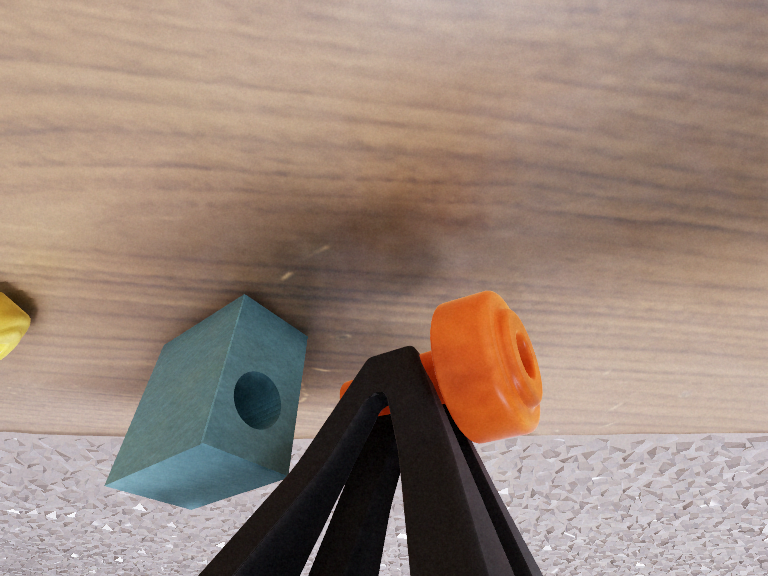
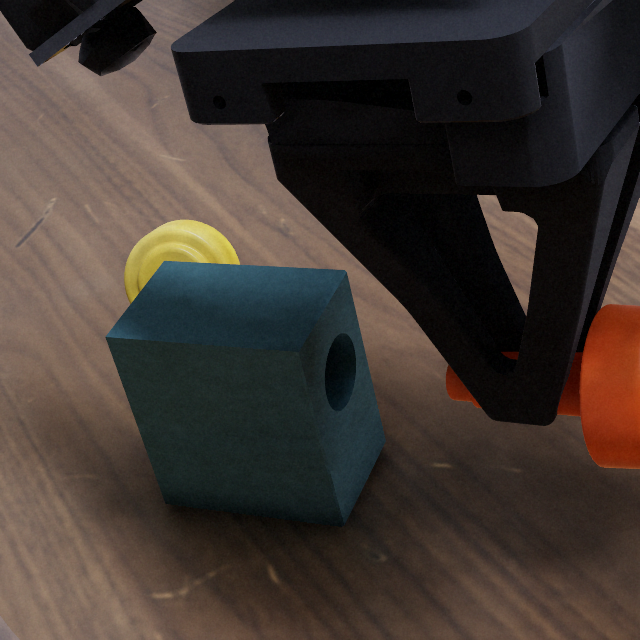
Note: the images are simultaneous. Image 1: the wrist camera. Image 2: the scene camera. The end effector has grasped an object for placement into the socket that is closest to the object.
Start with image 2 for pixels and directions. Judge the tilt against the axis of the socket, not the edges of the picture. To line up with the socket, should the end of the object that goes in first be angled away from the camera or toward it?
toward
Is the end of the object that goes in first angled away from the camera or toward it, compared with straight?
away
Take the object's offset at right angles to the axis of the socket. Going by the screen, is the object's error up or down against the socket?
The error is up on the screen.
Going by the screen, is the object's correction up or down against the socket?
The correction is down on the screen.
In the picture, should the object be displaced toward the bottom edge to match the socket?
Yes
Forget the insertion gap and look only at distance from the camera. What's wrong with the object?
Too close to the camera.
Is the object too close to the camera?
Yes.
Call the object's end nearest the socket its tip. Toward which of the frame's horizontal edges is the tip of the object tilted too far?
Toward the bottom edge
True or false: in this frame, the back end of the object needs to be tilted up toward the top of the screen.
False
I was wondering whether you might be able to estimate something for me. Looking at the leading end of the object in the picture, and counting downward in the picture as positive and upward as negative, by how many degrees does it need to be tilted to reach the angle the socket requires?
-2°
